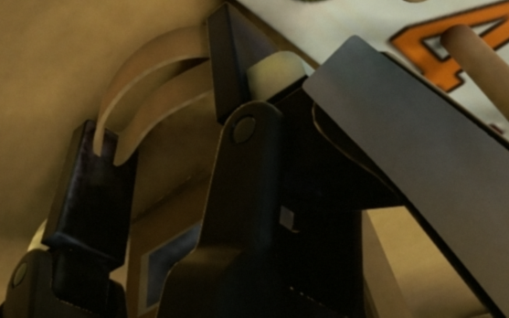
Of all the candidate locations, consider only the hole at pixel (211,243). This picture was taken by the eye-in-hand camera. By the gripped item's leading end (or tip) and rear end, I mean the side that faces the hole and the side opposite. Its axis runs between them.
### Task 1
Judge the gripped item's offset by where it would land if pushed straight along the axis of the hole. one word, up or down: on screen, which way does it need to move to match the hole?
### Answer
down

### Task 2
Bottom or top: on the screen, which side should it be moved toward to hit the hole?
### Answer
bottom

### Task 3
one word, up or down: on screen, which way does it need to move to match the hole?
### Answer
down
